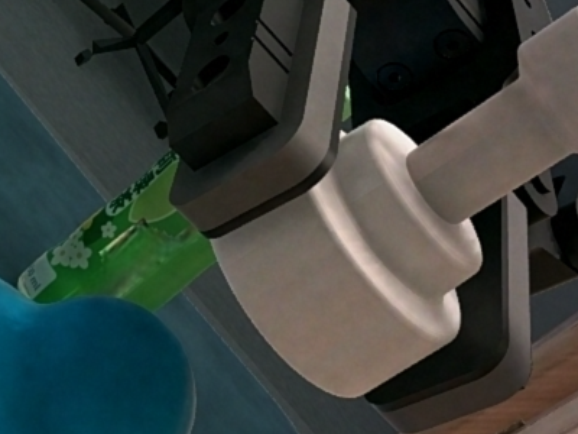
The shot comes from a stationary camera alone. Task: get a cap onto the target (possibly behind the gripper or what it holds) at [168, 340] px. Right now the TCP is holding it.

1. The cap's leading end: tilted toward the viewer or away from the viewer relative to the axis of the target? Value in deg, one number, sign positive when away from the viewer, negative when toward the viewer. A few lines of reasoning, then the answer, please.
Leading end at [286, 283]
30 mm back along its center line: [466, 166]
If it were straight, that would be at [461, 153]
The difference has a component of 2.7 px toward the viewer
At about 0.8 px/mm, that's 2.7 / 0.8 = 3.4 mm
Its rear end leans asin(3.4 / 30) = 7° that way, so its leading end points away from the viewer
Answer: 7

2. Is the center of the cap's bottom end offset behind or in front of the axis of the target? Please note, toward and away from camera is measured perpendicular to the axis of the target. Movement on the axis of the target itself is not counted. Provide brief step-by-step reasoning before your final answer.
Leading end at [286, 283], target at [168, 340]
Gap along the axis ≈ 18.6 mm
Pushed straight on, it lands at [186, 357]
Its miss has a component of 4.3 px away from the viewer
Scale that way ≈ 2.5 px/mm
Offset = 4.3 / 2.5 = 1.7 mm
Answer: behind

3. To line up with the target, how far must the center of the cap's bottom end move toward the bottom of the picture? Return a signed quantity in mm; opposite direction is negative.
-3.5

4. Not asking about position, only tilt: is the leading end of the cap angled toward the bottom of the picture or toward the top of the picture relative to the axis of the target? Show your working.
Leading end at [286, 283]
30 mm back along its center line: [466, 166]
If it were straight, that would be at [461, 153]
The difference has a component of 12.8 px toward the bottom of the picture
At about 7.79 px/mm, that's 12.8 / 7.79 = 1.6 mm
Its rear end leans asin(1.6 / 30) = 3° that way, so its leading end points toward the top of the picture
Answer: up
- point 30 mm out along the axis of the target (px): [332, 217]
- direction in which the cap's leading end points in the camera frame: [-0.70, 0.56, 0.44]
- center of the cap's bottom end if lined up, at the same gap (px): [267, 265]
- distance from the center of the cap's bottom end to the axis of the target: 3.9 mm
